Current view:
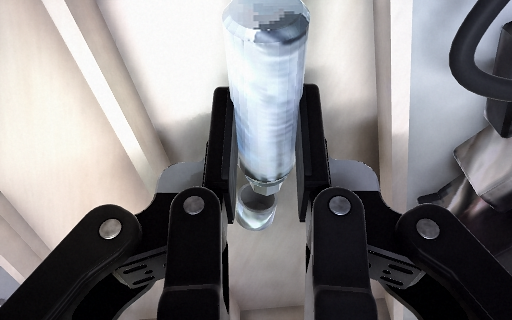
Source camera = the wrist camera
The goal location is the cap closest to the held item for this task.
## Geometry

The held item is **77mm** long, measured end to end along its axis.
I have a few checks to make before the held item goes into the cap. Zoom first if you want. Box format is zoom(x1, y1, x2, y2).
zoom(170, 50, 350, 230)
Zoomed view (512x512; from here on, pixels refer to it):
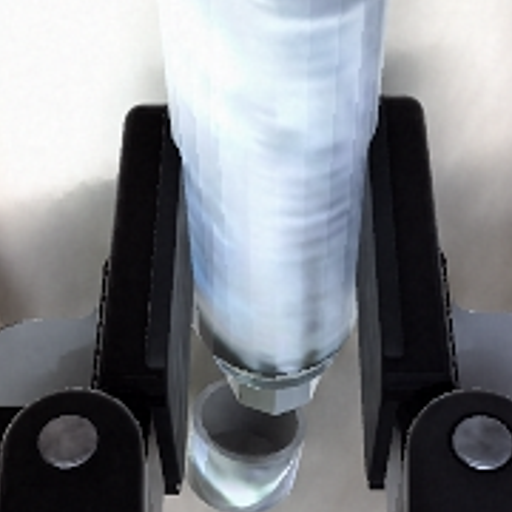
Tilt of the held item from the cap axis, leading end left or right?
right
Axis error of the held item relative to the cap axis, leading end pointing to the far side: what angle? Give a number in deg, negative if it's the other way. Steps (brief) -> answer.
If it were straight, the held item would be seen about 45° from end-on
It's seen about 33° from end-on
Its tail end leans 45 - 33 = 12° to the near side, so its leading end points to the far side
Final answer: 12
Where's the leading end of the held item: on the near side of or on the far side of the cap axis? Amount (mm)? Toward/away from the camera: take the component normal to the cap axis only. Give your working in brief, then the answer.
Leading end at (273, 374), cap at (249, 418)
Gap along the axis ≈ 13.4 mm
Pushed straight in, it lands at (260, 436)
Its miss has a component of 14.9 px to the near side
Scale that way ≈ 4.98 px/mm
Offset = 14.9 / 4.98 = 3.0 mm
Final answer: 3.0 mm to the near side
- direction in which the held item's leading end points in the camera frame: [0.02, 0.59, 0.81]
